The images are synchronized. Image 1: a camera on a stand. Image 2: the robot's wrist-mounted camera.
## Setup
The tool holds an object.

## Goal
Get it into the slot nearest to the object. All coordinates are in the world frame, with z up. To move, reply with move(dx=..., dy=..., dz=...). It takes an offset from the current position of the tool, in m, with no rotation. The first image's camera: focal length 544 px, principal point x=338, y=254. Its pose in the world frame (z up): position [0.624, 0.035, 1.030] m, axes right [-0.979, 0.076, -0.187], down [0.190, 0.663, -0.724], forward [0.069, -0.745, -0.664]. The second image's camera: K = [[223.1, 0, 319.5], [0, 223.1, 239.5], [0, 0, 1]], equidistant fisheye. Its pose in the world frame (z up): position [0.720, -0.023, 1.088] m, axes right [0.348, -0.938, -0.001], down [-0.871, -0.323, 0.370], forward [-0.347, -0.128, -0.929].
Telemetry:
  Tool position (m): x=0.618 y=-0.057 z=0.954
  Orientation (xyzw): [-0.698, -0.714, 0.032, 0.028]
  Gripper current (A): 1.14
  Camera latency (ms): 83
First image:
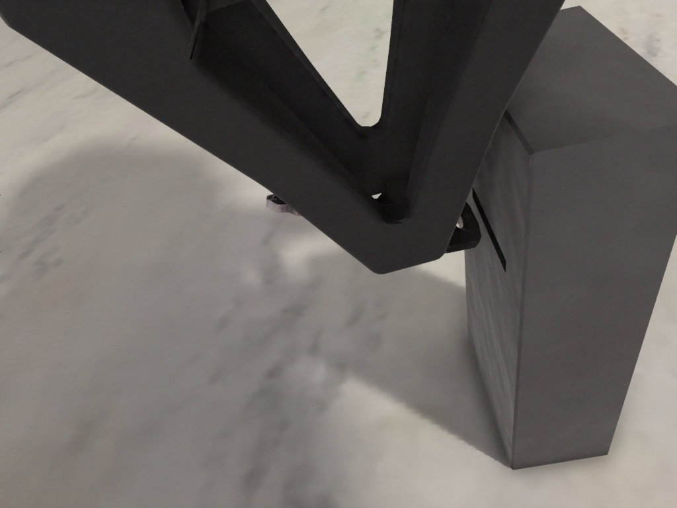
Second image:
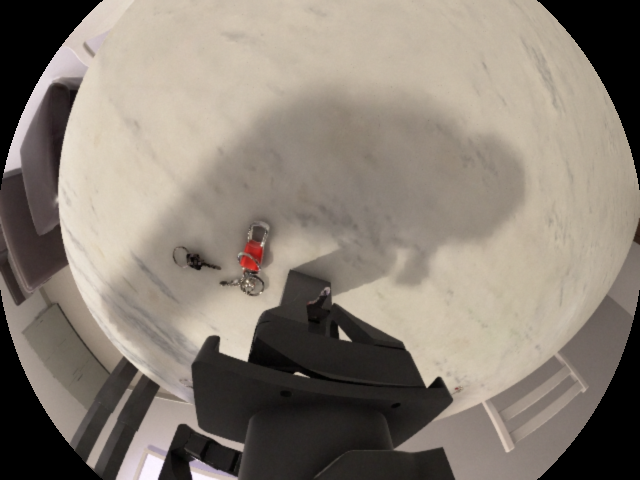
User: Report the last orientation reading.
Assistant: [-0.698, -0.714, 0.032, 0.028]

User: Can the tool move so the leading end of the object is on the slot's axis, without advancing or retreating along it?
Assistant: move(dx=0.000, dy=0.003, dz=0.000)

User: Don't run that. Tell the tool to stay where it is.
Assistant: move(dx=0.000, dy=0.000, dz=0.000)
